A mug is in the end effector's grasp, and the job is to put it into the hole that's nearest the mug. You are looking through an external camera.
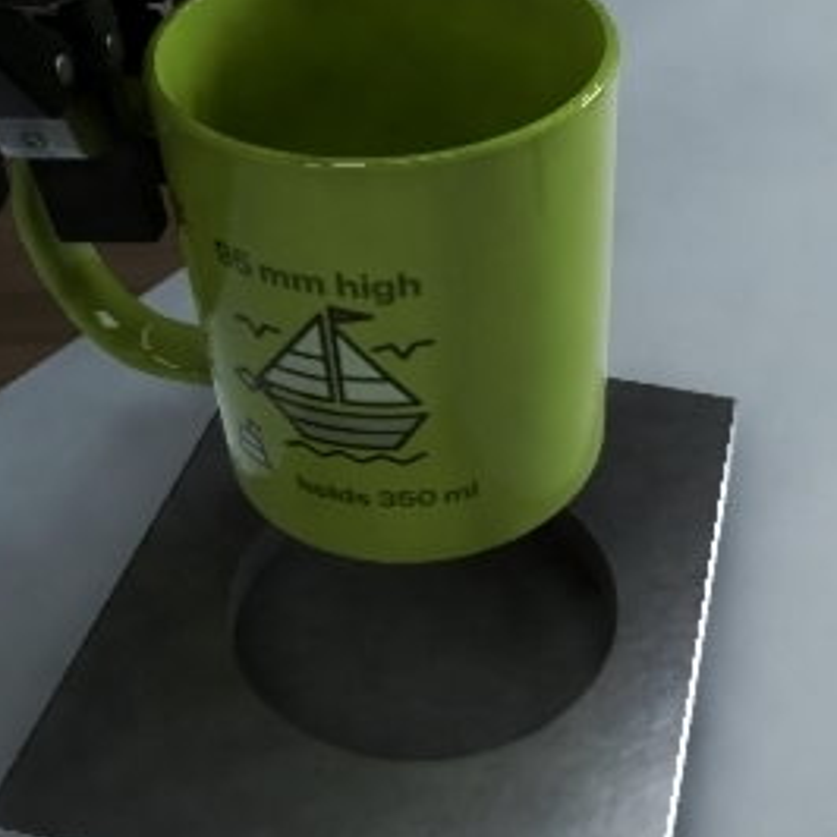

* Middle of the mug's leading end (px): (419,426)
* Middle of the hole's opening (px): (425,597)
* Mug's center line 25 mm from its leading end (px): (410,340)
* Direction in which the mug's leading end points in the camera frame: [0.00, 0.74, 0.67]
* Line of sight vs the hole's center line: 41°
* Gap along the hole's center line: 24.4 mm
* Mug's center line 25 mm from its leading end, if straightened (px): (417,340)
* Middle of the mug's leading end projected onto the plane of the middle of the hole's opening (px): (420,502)
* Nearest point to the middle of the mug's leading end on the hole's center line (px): (423,521)
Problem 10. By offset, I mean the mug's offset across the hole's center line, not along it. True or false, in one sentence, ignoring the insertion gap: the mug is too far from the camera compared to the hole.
True, it is too far from the camera.
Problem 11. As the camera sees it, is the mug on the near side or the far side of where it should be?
the far side
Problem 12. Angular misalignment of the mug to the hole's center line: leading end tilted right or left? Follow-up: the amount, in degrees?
3° right
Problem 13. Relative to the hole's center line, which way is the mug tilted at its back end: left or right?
Left
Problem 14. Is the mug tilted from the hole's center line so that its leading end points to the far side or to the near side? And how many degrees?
0°
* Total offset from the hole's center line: 29.5 mm
